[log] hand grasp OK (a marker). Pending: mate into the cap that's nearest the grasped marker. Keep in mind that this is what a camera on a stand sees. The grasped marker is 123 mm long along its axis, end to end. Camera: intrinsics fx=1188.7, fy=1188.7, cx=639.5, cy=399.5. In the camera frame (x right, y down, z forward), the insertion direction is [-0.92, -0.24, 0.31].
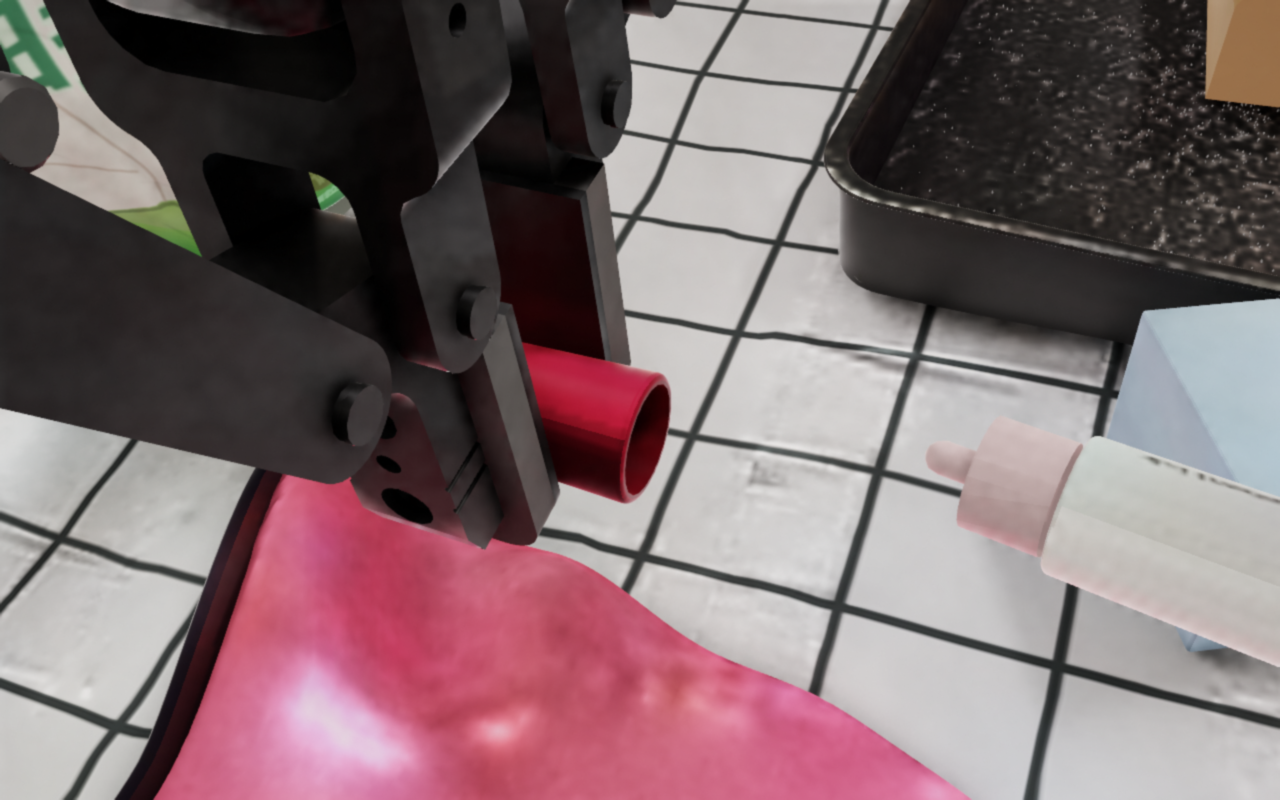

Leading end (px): [926, 451]
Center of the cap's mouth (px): [648, 439]
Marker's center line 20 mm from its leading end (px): [1114, 520]
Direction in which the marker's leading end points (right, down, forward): [-0.83, -0.33, 0.44]
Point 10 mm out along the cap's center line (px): [725, 461]
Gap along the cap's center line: 32.6 mm
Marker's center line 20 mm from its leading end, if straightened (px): [1120, 501]
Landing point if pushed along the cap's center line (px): [647, 379]

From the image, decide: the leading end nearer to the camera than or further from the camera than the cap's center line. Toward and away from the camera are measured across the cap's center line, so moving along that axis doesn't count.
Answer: Nearer

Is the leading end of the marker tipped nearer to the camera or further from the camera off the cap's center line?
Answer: Further

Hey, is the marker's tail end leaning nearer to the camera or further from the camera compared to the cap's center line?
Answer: Nearer
